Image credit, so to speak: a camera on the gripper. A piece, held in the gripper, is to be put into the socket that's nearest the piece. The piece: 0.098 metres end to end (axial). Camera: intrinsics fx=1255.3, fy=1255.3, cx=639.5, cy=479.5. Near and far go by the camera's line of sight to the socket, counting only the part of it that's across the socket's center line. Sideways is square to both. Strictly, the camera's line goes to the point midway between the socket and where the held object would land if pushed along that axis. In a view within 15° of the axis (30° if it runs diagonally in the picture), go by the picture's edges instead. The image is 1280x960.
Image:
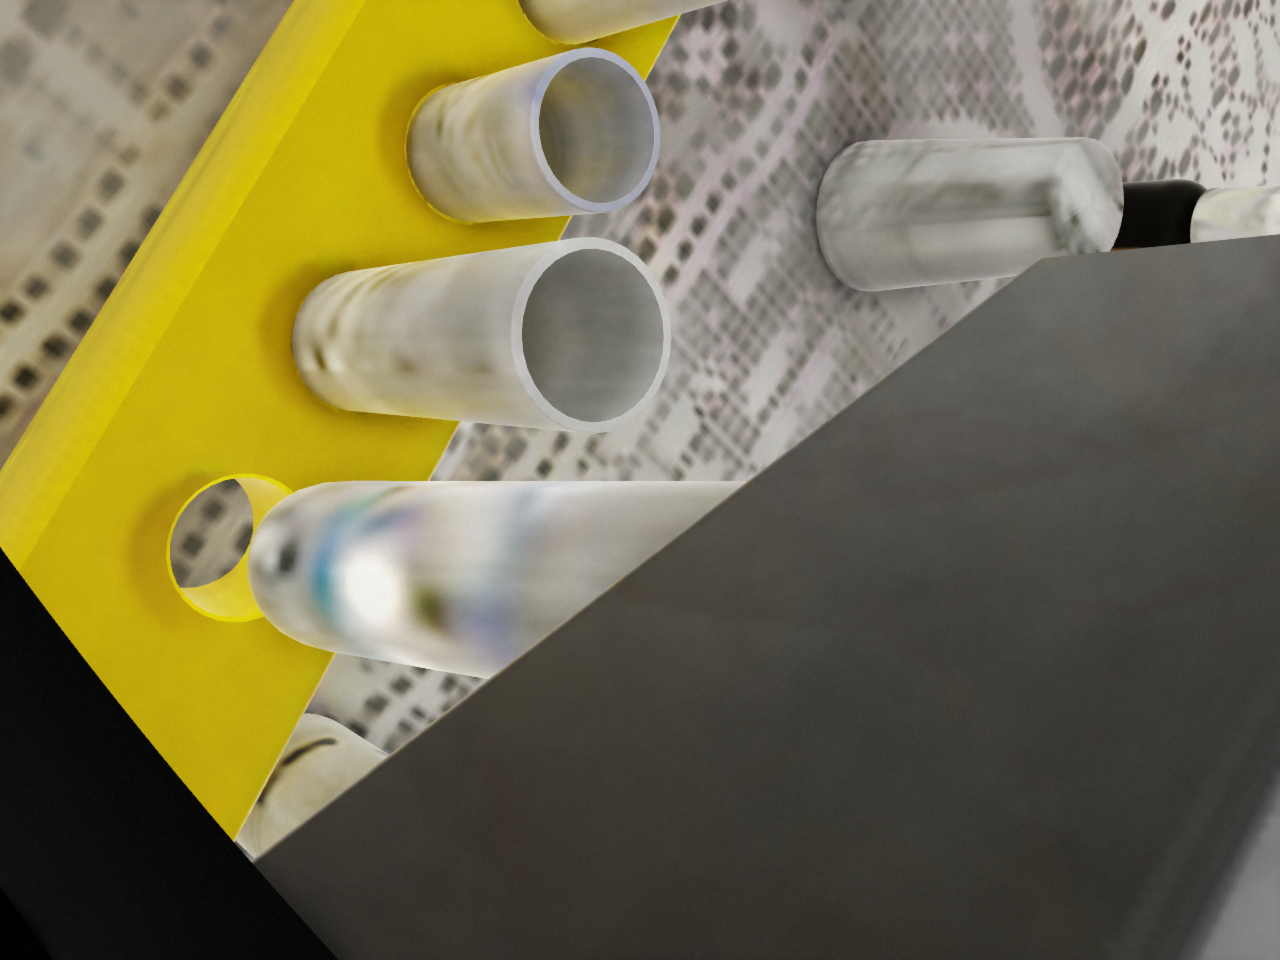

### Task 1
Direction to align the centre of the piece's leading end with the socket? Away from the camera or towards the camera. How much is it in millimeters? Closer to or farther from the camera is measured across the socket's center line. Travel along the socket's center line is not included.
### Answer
Away, 3.8 mm

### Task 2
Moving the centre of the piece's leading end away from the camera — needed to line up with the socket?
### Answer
Yes

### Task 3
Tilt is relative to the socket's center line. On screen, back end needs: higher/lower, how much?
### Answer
Lower, 10°

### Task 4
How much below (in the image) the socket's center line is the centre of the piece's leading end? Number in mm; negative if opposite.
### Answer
-1.0

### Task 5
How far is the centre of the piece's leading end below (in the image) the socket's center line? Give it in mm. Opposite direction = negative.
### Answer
-1.0

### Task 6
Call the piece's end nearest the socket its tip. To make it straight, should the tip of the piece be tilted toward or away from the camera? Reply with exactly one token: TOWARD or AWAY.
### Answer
AWAY

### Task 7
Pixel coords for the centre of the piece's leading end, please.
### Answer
[300, 562]

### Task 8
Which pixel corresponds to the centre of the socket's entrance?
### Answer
[243, 548]

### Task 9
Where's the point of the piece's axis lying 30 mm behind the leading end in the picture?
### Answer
[512, 580]

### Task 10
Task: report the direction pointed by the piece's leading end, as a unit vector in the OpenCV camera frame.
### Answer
[-0.75, -0.01, 0.66]

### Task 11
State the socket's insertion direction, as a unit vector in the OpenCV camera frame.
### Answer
[-0.61, -0.12, 0.78]

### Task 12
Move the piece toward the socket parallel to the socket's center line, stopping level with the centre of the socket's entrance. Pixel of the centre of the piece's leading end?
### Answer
[216, 527]
